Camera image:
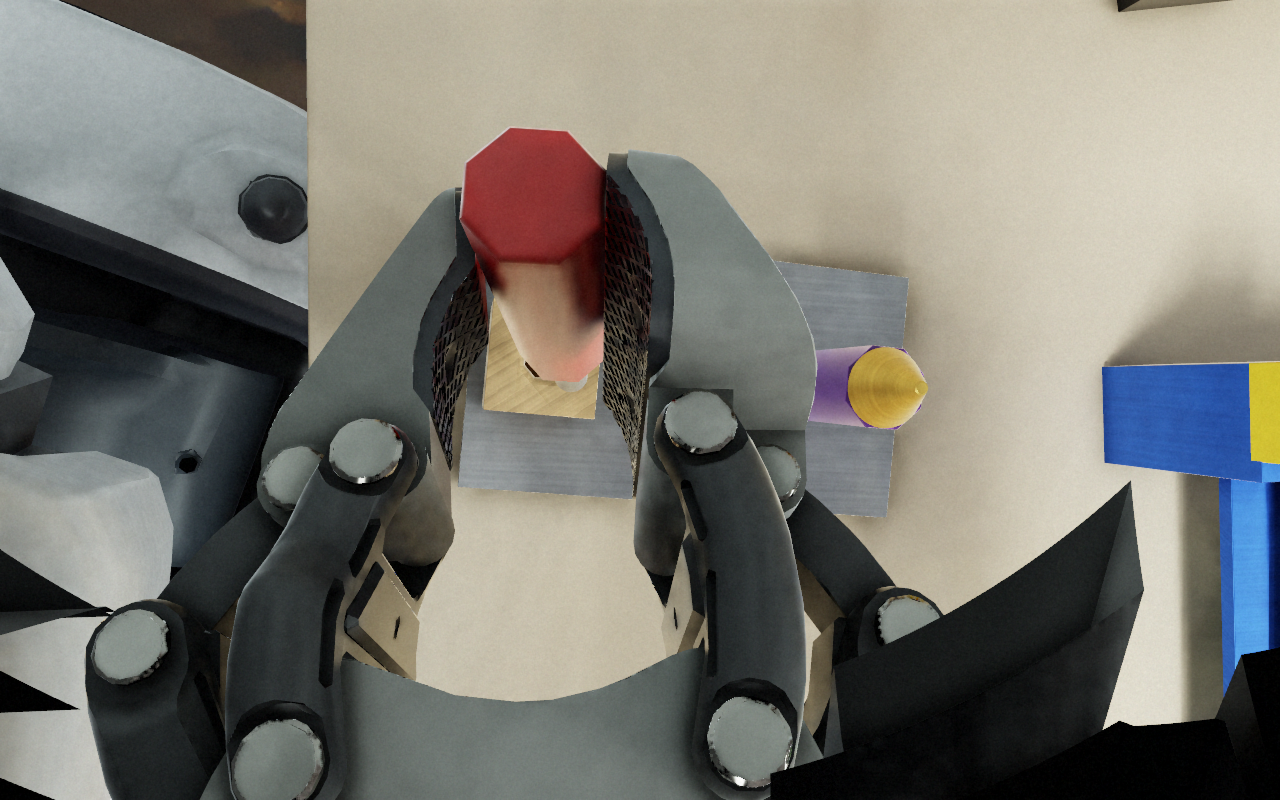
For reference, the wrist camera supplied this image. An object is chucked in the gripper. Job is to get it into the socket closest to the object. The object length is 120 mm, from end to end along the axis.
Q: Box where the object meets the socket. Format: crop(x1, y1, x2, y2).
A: crop(470, 300, 610, 440)
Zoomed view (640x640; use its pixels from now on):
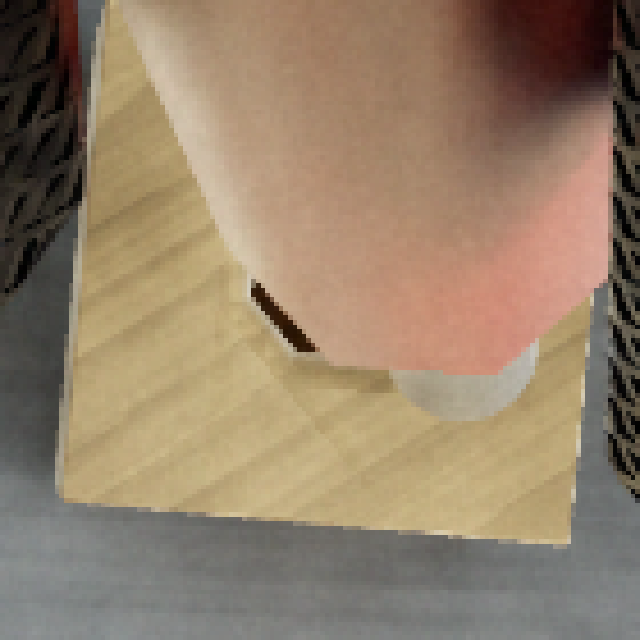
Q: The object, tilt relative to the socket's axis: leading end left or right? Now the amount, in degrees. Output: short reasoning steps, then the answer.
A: Leading end at (462, 348)
50 mm back along its center line: (417, 132)
If it were straight, that would be at (585, 340)
The difference has a component of 163.4 px left
At about 22.57 px/mm, that's 163.4 / 22.57 = 7.2 mm
Its tail end leans asin(7.2 / 50) = 8° that way, so its leading end points right
Answer: 8° right
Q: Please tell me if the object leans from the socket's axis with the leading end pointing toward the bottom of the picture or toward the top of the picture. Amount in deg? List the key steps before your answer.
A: Leading end at (462, 348)
50 mm back along its center line: (417, 132)
If it were straight, that would be at (585, 340)
The difference has a component of 207.7 px toward the top of the picture
At about 22.7 px/mm, that's 207.7 / 22.7 = 9.1 mm
Its tail end leans asin(9.1 / 50) = 10° that way, so its leading end points toward the bottom of the picture
Answer: 10° down
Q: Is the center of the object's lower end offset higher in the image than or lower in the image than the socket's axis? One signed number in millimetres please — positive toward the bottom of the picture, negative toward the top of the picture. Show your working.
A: Leading end at (462, 348), socket at (341, 269)
Gap along the axis ≈ 11.8 mm
Pushed straight in, it lands at (440, 350)
Its miss has a component of 79.8 px toward the bottom of the picture
Scale that way ≈ 16.99 px/mm
Offset = 79.8 / 16.99 = 4.7 mm
Answer: 4.7
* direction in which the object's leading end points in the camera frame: [-0.04, 0.16, 0.99]
